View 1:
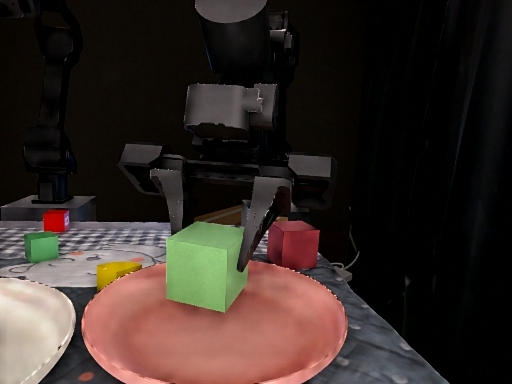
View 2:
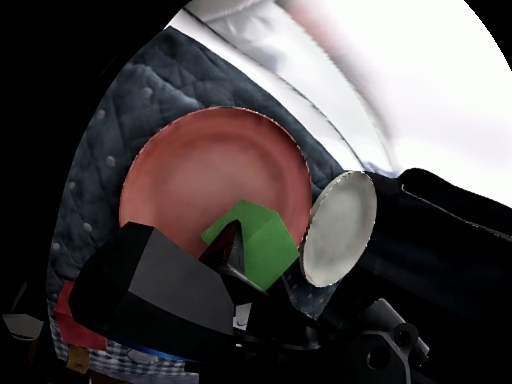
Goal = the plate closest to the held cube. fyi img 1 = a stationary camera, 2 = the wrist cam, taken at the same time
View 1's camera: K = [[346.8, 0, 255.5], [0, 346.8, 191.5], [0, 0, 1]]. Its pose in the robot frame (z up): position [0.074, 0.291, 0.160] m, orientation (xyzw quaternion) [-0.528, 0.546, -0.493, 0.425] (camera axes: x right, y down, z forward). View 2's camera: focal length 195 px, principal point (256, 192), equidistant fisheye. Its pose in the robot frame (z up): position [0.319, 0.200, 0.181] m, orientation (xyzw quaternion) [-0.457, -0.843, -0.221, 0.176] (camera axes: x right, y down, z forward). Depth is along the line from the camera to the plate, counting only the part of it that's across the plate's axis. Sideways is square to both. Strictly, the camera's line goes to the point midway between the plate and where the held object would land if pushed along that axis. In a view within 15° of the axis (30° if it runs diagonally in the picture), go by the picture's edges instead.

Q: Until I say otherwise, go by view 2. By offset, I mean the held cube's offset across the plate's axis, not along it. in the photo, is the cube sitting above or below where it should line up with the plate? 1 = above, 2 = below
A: 2
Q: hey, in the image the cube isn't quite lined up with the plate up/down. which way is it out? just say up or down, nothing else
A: down
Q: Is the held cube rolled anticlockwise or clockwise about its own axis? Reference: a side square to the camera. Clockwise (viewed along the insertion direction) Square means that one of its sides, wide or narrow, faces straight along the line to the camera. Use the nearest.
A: clockwise
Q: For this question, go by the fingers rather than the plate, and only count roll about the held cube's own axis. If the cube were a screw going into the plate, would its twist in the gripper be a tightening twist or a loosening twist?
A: It would be a tightening twist of 9 degrees.
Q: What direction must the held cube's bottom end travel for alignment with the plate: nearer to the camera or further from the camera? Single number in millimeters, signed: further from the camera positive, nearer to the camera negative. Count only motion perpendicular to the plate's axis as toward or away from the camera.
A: -12
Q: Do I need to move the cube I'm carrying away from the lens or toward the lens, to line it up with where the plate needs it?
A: I need to move it toward the lens.
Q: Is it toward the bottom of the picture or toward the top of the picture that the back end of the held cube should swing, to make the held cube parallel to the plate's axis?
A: down
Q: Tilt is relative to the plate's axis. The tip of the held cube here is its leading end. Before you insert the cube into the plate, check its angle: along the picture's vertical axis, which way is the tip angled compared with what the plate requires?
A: Down
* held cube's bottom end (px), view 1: (208, 290)
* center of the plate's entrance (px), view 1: (220, 299)
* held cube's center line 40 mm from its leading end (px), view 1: (210, 245)
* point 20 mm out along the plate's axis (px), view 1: (221, 276)
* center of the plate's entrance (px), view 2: (233, 220)
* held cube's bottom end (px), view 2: (236, 235)
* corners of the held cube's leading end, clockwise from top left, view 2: (199, 235), (242, 198), (266, 235), (230, 269)
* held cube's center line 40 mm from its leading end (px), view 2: (260, 253)
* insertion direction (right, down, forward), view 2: [-0.50, -0.21, 0.84]
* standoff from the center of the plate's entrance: 2 mm
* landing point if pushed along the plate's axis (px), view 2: (235, 234)
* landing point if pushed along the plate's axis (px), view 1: (208, 293)
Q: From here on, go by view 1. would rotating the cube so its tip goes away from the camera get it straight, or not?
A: no
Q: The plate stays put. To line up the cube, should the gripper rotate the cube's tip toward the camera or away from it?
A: Rotate the tip 4° toward the camera.
